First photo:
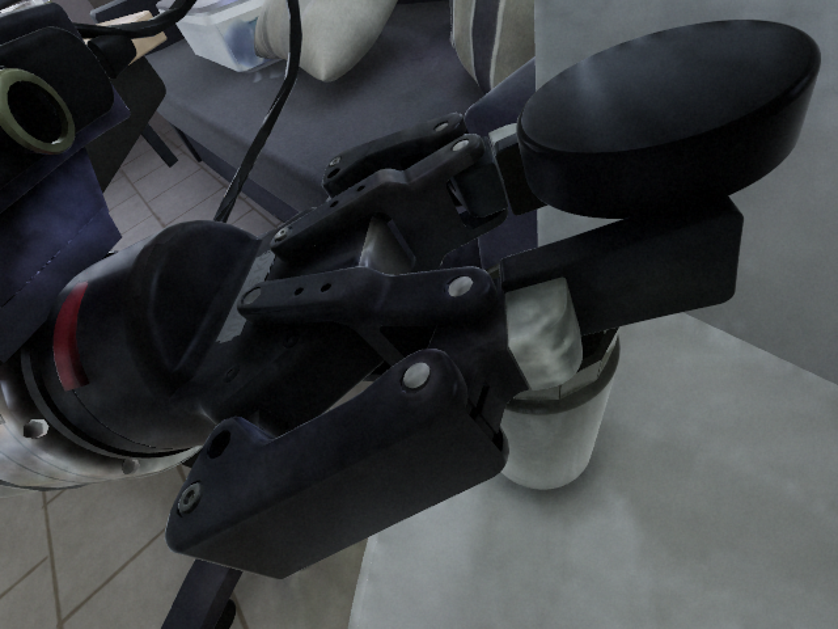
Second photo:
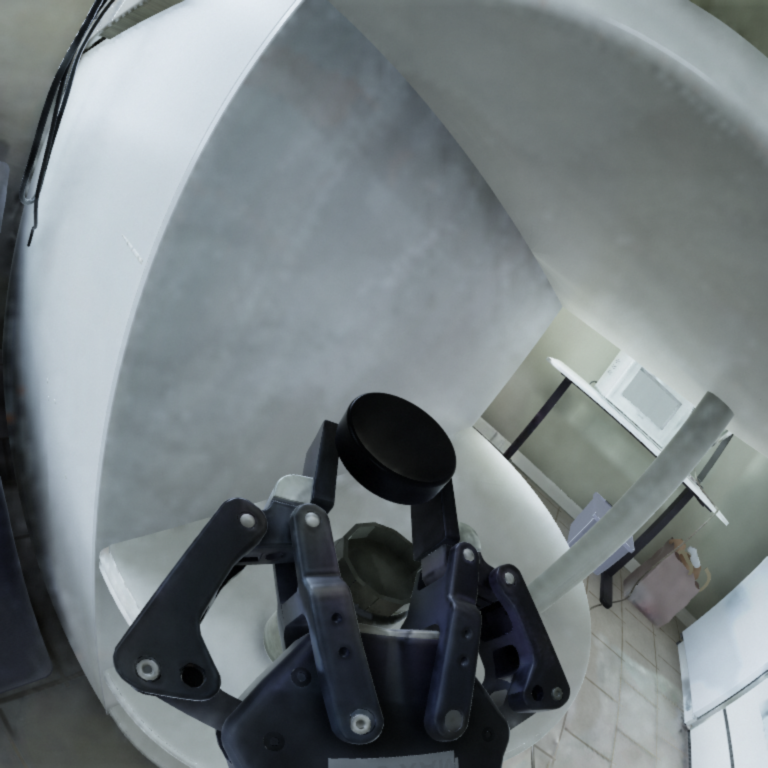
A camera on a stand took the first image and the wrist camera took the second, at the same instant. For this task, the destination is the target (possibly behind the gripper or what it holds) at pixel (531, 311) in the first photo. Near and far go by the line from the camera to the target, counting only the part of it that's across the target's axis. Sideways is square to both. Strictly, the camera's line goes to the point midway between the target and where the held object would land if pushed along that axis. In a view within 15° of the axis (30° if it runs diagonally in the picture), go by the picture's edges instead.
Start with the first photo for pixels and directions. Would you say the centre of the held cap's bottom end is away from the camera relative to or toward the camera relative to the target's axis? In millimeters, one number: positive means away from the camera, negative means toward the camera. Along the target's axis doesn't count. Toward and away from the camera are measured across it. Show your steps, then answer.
The first photo: leading end at [643, 145], target at [531, 311]
The second photo: leading end at [390, 455], target at [388, 561]
Let g be the gap along the axis, d the offset away from the first photo's camera, and s the offset to the right in the first photo
s ≈ 19.3 mm
In the first photo it looks 32.0 mm out along the axis: 0.59 g + 0.79 d - 0.13 s = 32.0
In the second photo it looks 28.9 mm out along the axis: 0.76 g - 0.28 d + 0.58 s = 28.9
Solving: g = 30.9 mm, d = 20.6 mm
Answer: 20.6
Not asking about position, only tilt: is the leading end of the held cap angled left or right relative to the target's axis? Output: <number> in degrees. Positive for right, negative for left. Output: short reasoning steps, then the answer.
Leading end at [643, 145]
10 mm back along its center line: [644, 93]
If it were straight, that would be at [654, 93]
The difference has a component of 10.3 px left
At about 6.42 px/mm, that's 10.3 / 6.42 = 1.6 mm
Its rear end leans asin(1.6 / 10) = 9° that way, so its leading end points right
Answer: 9
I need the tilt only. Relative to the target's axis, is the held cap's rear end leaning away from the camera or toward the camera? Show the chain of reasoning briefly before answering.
If it were straight, the held cap would be seen about 58° from end-on
It's seen about 60° from end-on
Its rear end leans 60 - 58 = 2° away from the camera, so its leading end points toward the camera
Answer: away
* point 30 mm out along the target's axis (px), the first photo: [527, 217]
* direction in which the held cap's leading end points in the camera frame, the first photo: [0.38, 0.63, 0.68]
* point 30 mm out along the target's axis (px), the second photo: [434, 513]
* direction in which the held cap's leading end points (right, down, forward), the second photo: [-0.46, 0.74, 0.49]
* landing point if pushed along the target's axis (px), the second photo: [350, 506]
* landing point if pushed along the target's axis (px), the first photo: [619, 254]
